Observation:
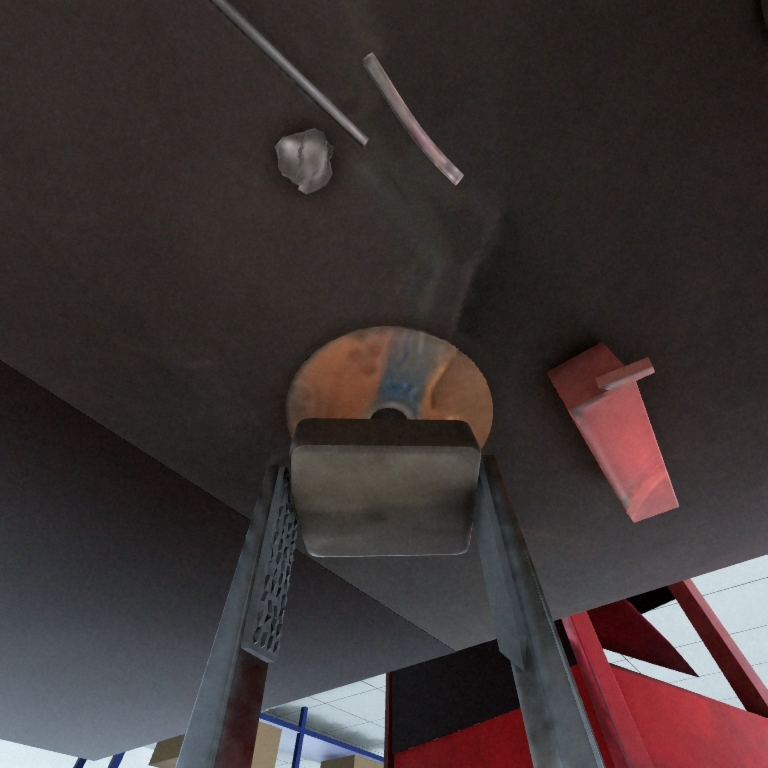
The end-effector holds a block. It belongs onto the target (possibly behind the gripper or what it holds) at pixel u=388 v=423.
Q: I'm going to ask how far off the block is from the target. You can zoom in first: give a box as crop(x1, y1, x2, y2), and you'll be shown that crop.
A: crop(160, 220, 600, 660)
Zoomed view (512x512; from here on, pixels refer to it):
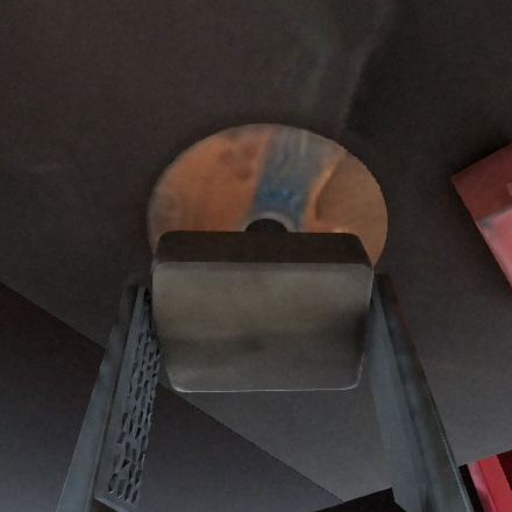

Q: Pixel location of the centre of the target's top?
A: x=265, y=237

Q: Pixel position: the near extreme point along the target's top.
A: x=269, y=124

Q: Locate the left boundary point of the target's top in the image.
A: x=146, y=234

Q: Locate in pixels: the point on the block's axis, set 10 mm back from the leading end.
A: x=259, y=327

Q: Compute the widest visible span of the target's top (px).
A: 242

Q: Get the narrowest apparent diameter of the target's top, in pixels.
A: 192

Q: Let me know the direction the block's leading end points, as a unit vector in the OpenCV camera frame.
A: [-0.01, -0.55, 0.83]

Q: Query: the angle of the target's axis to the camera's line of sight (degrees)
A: 38.8

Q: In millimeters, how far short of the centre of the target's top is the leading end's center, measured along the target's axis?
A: 32.0 mm

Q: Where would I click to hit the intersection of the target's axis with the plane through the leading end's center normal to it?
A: x=264, y=300

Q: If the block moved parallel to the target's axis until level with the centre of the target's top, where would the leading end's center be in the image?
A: x=261, y=237

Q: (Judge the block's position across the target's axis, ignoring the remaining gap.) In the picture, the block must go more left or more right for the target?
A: More right

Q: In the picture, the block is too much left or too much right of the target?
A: Too much left

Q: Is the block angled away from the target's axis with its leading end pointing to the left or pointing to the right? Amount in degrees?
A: 1.7° left

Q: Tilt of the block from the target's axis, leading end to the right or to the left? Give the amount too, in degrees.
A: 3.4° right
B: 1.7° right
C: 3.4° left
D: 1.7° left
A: D

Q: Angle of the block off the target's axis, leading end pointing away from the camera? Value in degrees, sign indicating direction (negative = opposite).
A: -1.2

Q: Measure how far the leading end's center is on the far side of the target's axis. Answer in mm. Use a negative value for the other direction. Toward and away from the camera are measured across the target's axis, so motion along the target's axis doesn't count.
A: 0.3

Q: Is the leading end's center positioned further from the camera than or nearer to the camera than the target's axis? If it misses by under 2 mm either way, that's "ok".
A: ok
